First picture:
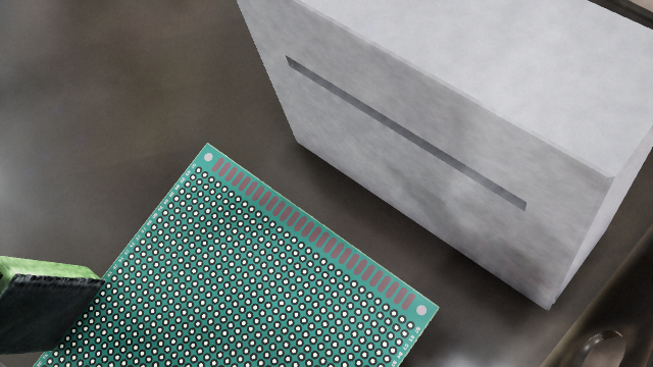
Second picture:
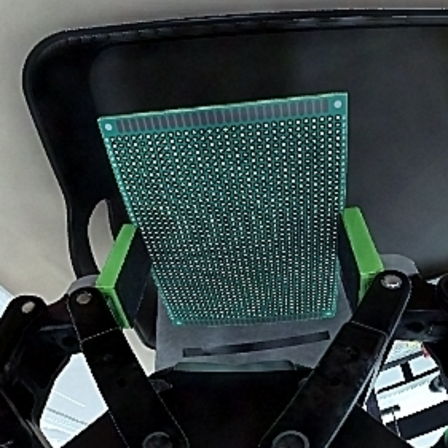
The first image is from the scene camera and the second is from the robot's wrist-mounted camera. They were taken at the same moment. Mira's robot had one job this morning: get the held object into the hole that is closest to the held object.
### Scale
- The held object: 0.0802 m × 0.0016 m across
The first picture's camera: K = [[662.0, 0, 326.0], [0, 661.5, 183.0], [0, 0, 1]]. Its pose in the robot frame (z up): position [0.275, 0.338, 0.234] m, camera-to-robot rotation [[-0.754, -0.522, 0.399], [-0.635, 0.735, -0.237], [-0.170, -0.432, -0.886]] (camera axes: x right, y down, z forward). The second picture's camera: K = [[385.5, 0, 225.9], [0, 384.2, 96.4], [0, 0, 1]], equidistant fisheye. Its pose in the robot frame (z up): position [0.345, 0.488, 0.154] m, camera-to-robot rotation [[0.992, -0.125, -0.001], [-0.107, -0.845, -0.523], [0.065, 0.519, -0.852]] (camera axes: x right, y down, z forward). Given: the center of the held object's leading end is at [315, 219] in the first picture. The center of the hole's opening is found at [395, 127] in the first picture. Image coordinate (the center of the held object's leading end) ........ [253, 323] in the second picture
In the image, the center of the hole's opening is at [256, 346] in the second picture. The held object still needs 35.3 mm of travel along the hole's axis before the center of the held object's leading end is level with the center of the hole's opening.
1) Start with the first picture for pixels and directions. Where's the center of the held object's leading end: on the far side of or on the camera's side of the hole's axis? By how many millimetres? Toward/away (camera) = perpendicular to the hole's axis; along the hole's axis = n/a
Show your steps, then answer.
The first picture: leading end at [315, 219], hole at [395, 127]
The second picture: leading end at [253, 323], hole at [256, 346]
Let g be the gap along the axis, d the offset away from the first picture's camera, and s the offset to the right in the first picture
s ≈ -0.3 mm
In the first picture it looks 32.9 mm out along the axis: 0.93 g + 0.36 d = 32.9
In the second picture it looks 12.4 mm out along the axis: 0.36 g + 0.86 d + 0.37 s = 12.4
Solving: g = 35.5 mm, d = -0.3 mm
=> Camera's side, 0.3 mm

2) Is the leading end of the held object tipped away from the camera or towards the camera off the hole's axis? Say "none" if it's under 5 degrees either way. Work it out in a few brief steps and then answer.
If it were straight, the held object would be seen about 79° from end-on
It's seen about 86° from end-on
Its tail end leans 86 - 79 = 7° away from the camera, so its leading end points towards the camera
=> Towards
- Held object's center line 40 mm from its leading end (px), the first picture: [225, 341]
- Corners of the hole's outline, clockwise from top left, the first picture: [285, 54], [527, 202], [524, 211], [289, 66]
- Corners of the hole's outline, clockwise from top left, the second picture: [182, 348], [328, 330], [330, 339], [182, 357]
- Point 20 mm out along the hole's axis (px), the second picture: [254, 333]
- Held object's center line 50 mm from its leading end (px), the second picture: [242, 260]
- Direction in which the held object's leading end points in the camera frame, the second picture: [0.13, 0.91, 0.40]
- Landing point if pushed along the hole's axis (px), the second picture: [256, 346]
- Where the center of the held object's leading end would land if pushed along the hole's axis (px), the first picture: [395, 126]

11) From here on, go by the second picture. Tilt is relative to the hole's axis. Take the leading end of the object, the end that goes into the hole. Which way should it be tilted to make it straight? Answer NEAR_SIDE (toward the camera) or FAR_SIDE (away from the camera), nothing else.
FAR_SIDE

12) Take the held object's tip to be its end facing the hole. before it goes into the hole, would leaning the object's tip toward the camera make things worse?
yes
